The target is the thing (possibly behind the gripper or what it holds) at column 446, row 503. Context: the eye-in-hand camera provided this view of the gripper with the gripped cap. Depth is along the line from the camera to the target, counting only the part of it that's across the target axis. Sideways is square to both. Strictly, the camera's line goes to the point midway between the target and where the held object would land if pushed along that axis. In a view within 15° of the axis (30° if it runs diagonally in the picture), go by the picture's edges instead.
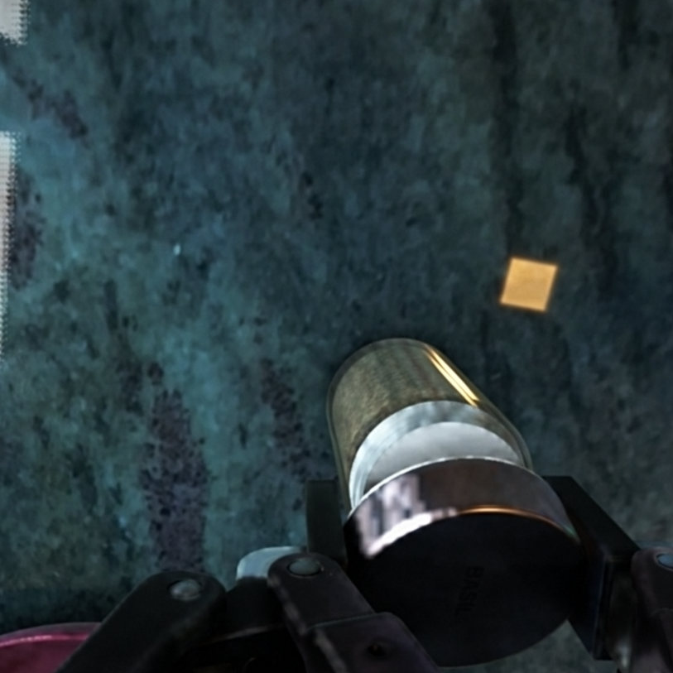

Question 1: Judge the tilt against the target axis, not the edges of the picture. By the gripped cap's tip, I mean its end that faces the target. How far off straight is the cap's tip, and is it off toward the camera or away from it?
19°, toward the camera

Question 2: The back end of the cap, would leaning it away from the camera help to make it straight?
No

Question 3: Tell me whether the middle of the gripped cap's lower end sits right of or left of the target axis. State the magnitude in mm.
2.8 mm left

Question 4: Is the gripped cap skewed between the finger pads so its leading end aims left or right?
left

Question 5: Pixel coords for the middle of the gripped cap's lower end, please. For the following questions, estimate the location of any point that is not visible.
(449, 542)

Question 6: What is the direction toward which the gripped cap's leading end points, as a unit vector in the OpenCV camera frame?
[-0.03, -0.60, 0.80]

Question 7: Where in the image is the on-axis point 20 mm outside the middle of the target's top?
(466, 543)

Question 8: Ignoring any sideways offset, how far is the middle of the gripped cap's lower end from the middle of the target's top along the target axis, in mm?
17.5 mm

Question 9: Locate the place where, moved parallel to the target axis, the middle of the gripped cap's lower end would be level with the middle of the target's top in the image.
(433, 507)

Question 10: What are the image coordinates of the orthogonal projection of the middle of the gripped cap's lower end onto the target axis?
(463, 538)

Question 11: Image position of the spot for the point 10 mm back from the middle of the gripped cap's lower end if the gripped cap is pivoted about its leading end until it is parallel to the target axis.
(460, 565)

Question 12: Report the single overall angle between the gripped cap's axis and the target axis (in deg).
20
